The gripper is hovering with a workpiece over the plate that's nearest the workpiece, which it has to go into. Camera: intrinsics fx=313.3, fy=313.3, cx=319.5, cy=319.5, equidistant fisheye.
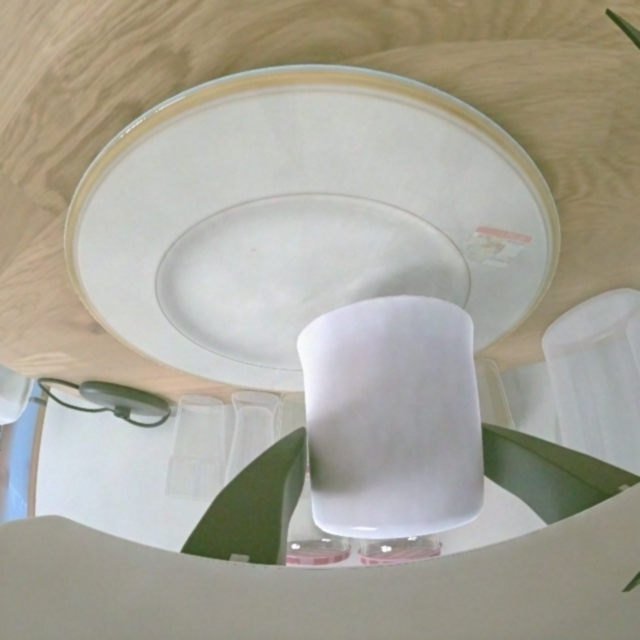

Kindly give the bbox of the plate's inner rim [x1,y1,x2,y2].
[81, 106, 541, 391]

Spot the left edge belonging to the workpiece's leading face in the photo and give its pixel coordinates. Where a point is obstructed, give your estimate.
(298, 348)

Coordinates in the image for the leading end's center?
(386, 343)

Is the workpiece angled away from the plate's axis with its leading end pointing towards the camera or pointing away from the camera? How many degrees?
1 degree away

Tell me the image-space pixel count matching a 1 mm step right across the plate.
1.8

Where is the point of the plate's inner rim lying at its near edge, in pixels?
(249, 108)

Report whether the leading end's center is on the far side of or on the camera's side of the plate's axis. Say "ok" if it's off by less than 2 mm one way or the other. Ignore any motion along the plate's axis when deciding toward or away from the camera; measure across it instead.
camera's side

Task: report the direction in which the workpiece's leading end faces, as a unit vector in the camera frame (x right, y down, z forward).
[-0.01, -0.87, 0.49]

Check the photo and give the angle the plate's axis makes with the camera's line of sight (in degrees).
64

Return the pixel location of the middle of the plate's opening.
(312, 331)

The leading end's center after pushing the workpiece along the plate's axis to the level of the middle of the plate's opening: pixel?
(382, 315)

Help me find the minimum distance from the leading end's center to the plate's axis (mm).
39.1
